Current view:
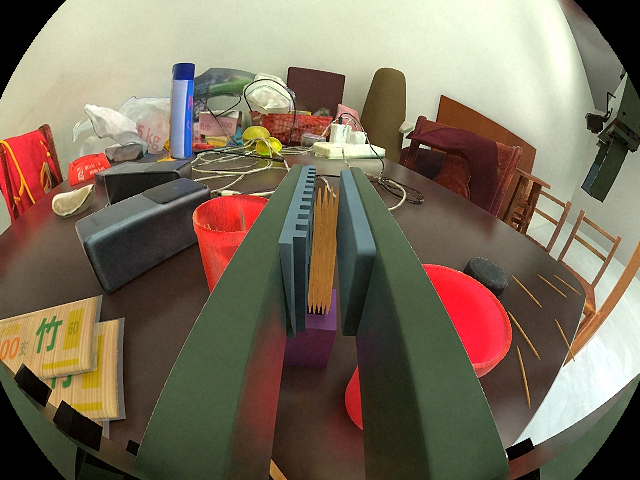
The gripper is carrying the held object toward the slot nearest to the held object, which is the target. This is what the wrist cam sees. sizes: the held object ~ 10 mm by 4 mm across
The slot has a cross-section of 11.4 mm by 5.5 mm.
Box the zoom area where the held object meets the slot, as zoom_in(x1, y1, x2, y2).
zoom_in(250, 250, 350, 350)
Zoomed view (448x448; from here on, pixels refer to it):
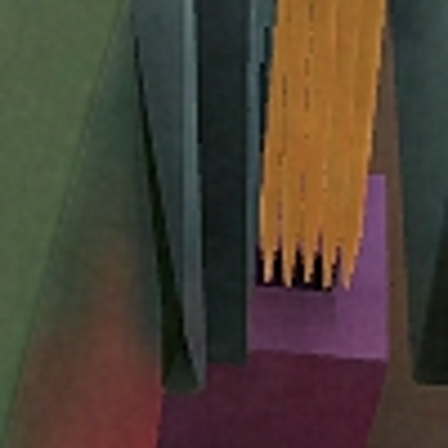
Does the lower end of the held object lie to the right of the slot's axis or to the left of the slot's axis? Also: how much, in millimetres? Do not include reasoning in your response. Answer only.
Right, 2.3 mm
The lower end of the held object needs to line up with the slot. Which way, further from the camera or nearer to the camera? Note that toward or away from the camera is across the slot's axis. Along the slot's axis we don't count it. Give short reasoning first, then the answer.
Lower end at (307, 281), slot at (287, 269)
Gap along the axis ≈ 3.4 mm
Pushed straight in, it lands at (303, 301)
Its miss has a component of 28.8 px nearer to the camera
Scale that way ≈ 6.83 px/mm
Offset = 28.8 / 6.83 = 4.2 mm
So: Further
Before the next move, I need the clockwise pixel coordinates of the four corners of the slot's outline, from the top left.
(237, 245), (339, 257), (338, 293), (233, 282)
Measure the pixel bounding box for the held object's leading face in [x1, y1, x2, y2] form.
[265, 269, 348, 292]
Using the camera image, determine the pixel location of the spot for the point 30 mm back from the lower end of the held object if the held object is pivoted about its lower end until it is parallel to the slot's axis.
(345, 54)
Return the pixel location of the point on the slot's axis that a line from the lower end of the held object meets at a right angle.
(290, 249)
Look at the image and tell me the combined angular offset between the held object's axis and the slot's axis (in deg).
4 degrees
